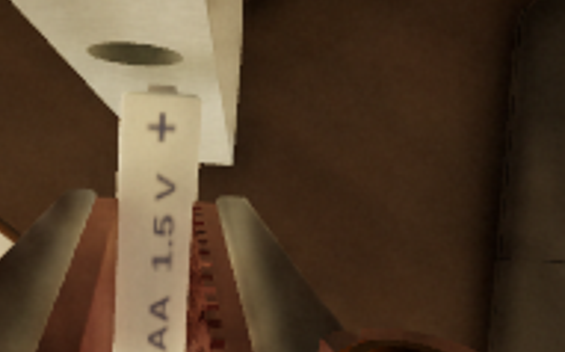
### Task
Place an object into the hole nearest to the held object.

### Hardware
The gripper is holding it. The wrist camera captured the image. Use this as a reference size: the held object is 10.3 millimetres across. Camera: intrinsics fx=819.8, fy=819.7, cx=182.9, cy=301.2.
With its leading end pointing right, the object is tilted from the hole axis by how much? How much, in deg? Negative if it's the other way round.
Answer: -1
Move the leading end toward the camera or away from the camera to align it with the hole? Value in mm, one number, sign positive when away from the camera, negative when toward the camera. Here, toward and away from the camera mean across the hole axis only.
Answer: -2.1
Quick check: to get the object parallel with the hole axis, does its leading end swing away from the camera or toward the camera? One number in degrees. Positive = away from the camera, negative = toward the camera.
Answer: 8
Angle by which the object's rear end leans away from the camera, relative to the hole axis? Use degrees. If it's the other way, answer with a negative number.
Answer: 8
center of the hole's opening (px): (135, 54)
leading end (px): (162, 85)
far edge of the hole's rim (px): (135, 65)
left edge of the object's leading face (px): (122, 82)
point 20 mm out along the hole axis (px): (124, 216)
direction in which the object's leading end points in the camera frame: [0.06, -0.98, -0.20]
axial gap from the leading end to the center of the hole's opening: 3.0 mm
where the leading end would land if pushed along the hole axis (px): (164, 61)
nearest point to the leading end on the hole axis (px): (133, 79)
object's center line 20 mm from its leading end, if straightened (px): (152, 242)
